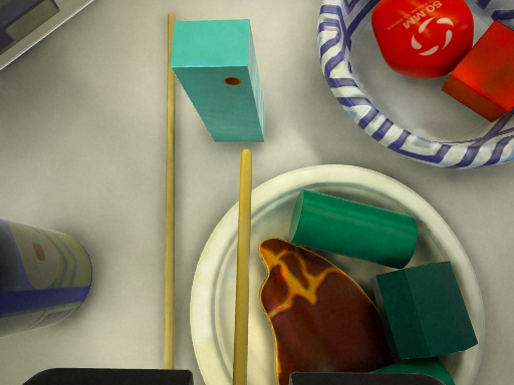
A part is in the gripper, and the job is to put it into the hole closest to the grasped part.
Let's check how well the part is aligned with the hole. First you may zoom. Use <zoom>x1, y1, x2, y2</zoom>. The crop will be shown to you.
<zoom>160, 40, 320, 200</zoom>
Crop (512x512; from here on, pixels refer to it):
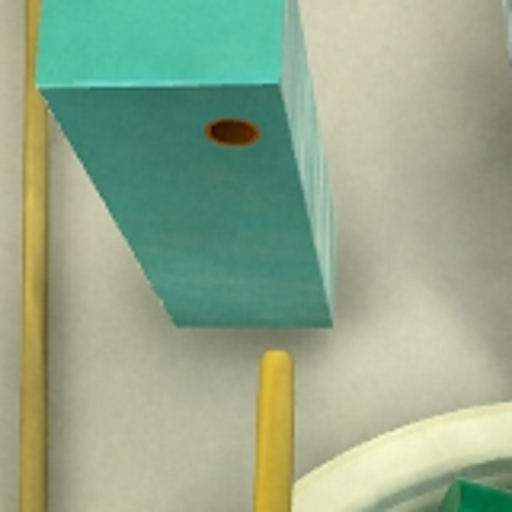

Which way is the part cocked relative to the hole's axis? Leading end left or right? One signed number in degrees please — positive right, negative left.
-1

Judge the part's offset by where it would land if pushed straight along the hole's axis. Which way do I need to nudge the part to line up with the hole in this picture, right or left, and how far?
Left, 7 mm

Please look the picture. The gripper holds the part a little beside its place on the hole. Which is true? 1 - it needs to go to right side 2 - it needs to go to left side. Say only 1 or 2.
2

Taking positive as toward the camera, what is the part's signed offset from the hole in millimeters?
-2 mm

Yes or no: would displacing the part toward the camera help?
Yes
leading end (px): [277, 354]
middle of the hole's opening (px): [232, 132]
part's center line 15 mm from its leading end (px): [273, 469]
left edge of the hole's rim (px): [209, 130]
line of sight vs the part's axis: 71°
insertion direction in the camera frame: [0.04, -0.98, 0.21]
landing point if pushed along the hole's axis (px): [286, 143]
